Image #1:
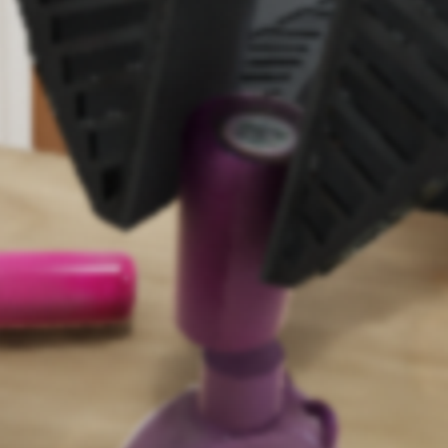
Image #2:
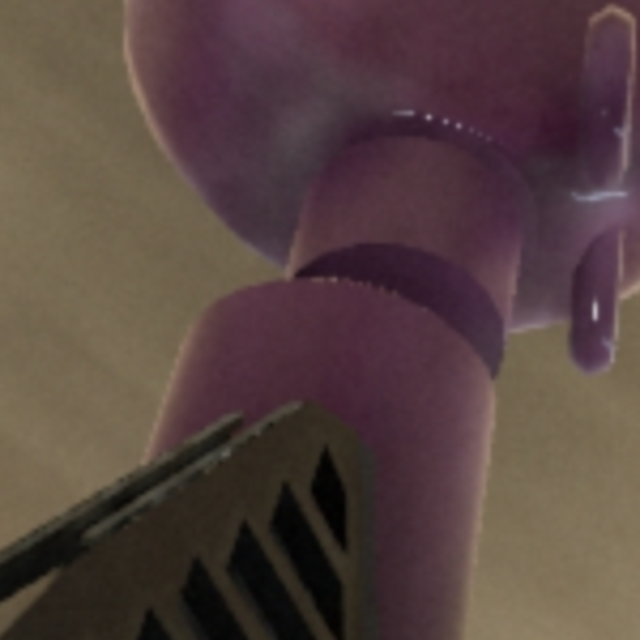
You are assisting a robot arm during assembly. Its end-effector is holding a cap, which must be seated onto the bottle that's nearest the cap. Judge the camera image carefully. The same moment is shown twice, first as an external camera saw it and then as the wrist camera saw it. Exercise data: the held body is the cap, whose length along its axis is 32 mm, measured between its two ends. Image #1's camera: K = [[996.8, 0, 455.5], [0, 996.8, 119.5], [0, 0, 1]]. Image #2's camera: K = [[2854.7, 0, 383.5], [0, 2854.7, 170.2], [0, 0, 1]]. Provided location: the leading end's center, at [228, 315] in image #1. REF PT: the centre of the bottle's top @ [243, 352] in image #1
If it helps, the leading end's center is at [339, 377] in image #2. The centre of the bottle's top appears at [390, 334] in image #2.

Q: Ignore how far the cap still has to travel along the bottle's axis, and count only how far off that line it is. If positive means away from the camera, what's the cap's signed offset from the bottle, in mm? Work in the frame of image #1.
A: +1 mm

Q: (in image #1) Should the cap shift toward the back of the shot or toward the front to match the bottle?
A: Toward the front

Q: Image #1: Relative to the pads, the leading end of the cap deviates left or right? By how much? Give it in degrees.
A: left, 0.3°

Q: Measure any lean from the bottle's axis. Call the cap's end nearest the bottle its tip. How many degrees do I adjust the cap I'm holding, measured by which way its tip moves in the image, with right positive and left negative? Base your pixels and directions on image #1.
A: 3.1°

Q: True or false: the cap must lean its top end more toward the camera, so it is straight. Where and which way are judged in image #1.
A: False

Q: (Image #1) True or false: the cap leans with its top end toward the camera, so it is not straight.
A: True

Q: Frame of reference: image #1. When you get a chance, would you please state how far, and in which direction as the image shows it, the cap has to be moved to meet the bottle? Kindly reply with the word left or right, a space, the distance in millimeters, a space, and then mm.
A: right 2 mm
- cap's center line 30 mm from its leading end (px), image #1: [254, 135]
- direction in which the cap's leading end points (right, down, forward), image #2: [0.16, -0.71, 0.68]
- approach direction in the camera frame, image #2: [0.13, -0.60, 0.79]
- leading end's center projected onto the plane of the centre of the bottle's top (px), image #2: [355, 301]
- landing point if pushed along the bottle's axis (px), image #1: [226, 349]

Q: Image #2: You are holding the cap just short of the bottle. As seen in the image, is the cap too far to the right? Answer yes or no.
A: No

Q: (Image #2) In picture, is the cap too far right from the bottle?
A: No

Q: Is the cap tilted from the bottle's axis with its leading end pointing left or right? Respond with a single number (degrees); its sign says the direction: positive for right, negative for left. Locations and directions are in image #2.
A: 0.5
